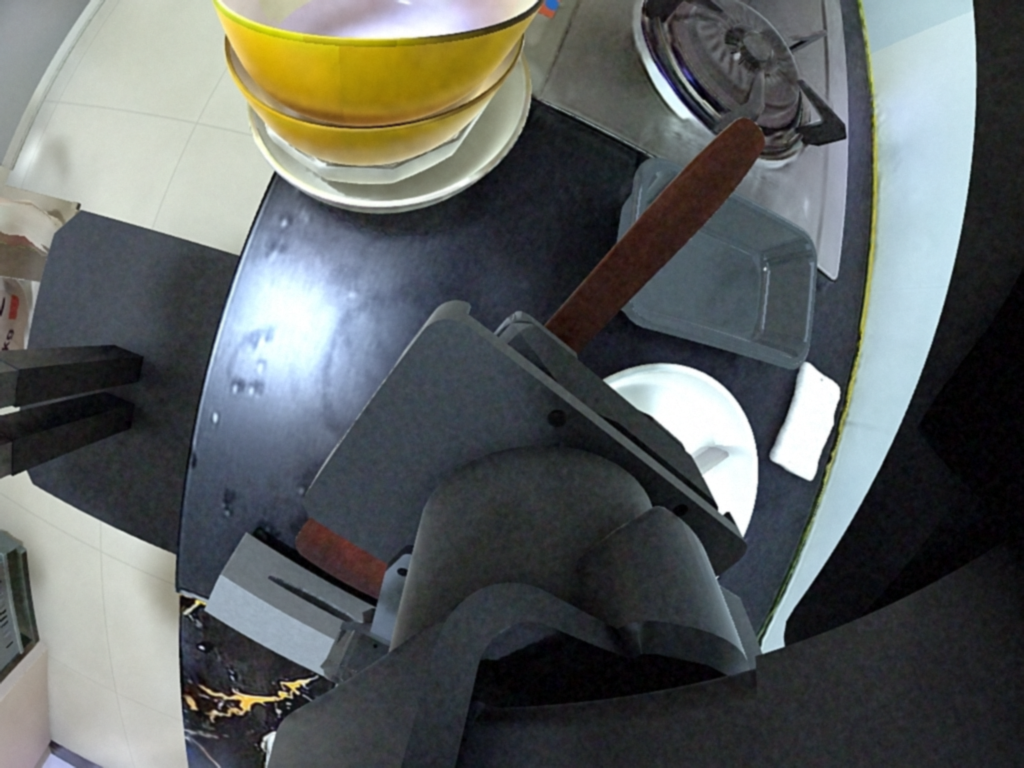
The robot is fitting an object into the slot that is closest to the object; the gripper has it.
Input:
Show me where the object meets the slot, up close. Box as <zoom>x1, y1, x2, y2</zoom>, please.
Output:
<zoom>140, 210, 690, 760</zoom>
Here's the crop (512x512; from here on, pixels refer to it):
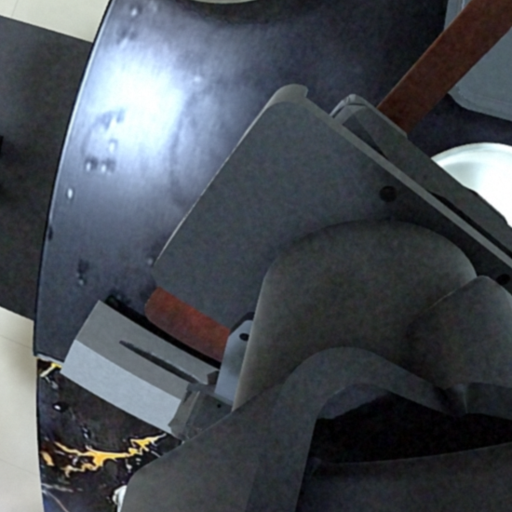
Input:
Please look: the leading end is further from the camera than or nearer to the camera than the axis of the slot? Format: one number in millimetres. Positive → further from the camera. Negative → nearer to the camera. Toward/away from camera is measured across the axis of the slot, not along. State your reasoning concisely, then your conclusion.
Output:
Leading end at (185,343), slot at (170,367)
Gap along the axis ≈ 19.1 mm
Pushed straight in, it lands at (174,358)
Its miss has a component of 9.2 px further from the camera
Scale that way ≈ 1.05 px/mm
Offset = 9.2 / 1.05 = 8.8 mm
So: 8.8
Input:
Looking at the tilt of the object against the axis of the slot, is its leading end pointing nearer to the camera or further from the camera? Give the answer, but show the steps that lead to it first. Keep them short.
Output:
Leading end at (185,343)
50 mm back along its center line: (220,307)
If it were straight, that would be at (220,300)
The difference has a component of 5.5 px nearer to the camera
At about 1.03 px/mm, that's 5.5 / 1.03 = 5.3 mm
Its back end leans asin(5.3 / 50) = 6° that way, so its leading end points further from the camera
So: Further
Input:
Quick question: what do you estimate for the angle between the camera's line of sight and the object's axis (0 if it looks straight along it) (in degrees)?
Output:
38 degrees
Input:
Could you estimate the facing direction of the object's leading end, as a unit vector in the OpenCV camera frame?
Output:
[-0.64, 0.69, 0.33]
